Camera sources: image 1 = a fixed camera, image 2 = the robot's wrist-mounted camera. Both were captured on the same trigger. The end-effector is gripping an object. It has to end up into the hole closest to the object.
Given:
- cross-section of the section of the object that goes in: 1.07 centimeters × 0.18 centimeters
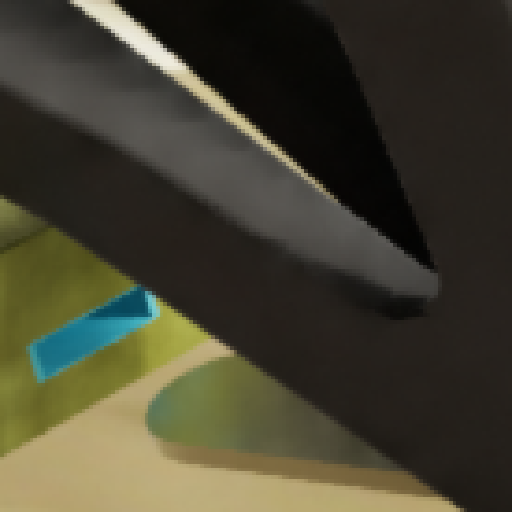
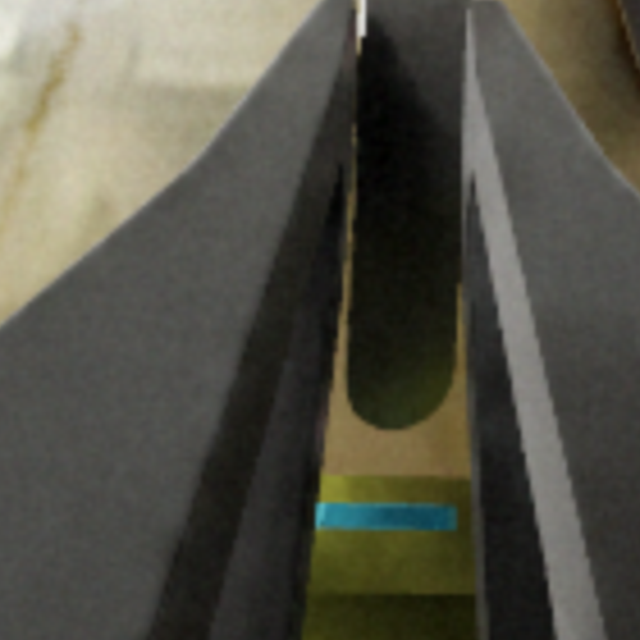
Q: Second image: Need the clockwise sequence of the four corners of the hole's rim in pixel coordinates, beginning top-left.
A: (324, 504), (448, 506), (448, 528), (321, 526)

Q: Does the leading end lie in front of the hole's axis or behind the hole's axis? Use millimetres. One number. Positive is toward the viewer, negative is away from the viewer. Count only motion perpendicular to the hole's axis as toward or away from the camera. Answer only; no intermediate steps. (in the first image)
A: -1.6

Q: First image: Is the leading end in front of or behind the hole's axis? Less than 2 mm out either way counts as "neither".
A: neither

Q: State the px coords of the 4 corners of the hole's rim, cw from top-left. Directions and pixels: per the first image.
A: (34, 344), (143, 284), (152, 317), (44, 378)

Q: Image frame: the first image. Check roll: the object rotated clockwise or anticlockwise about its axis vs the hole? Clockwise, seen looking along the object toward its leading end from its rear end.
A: anticlockwise

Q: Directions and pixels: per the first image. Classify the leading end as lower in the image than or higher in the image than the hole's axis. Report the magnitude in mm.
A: 5.1 mm lower

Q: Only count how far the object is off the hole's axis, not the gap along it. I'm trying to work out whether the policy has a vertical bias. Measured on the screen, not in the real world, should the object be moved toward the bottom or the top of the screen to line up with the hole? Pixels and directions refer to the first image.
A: Top

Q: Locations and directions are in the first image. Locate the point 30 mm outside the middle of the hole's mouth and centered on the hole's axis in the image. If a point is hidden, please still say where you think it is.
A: (463, 326)

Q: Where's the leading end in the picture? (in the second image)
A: (396, 424)

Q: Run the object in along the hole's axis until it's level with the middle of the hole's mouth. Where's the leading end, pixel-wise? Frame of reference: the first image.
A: (109, 399)

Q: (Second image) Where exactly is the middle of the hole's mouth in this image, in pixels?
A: (385, 516)

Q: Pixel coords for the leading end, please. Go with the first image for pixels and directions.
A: (164, 400)

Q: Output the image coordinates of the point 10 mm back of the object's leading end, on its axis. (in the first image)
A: (283, 413)

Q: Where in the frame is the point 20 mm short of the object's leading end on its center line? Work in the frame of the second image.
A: (406, 219)

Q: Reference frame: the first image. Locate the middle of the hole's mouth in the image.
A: (94, 330)

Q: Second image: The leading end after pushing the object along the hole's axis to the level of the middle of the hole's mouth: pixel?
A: (394, 474)

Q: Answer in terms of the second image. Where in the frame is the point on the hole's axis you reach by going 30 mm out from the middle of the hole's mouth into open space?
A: (401, 208)

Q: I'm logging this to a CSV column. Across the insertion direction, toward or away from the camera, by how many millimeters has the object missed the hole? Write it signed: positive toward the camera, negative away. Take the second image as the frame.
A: -5.3

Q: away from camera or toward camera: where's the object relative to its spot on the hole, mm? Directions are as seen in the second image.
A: away from camera, 5.3 mm
